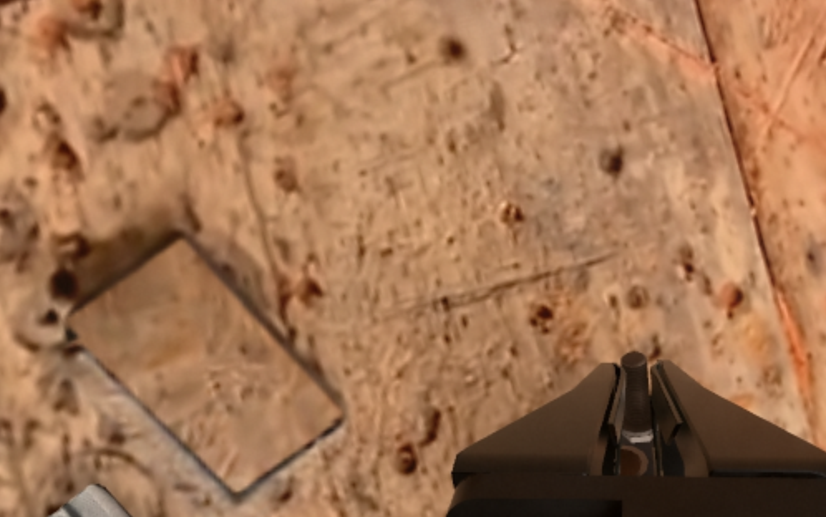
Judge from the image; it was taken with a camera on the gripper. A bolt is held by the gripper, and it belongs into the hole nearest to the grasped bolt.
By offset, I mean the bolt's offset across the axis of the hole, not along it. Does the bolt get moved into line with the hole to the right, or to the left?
left
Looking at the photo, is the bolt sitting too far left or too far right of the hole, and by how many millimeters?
Too far right, 9 mm
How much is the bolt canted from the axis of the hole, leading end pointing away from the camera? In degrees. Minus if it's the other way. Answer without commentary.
+8
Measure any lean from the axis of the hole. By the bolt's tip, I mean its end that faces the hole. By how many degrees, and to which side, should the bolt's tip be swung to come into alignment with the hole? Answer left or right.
3 degrees, right
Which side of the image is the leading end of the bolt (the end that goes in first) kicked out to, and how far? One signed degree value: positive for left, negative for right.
3°
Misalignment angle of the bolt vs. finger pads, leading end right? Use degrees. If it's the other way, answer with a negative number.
+5
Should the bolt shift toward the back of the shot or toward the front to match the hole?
Toward the front
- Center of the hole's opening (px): (613,465)
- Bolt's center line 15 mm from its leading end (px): (636,392)
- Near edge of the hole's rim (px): (615,483)
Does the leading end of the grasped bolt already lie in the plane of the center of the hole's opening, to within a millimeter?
No
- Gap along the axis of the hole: 8 mm
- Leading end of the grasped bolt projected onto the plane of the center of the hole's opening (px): (643,455)
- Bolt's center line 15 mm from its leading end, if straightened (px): (632,388)
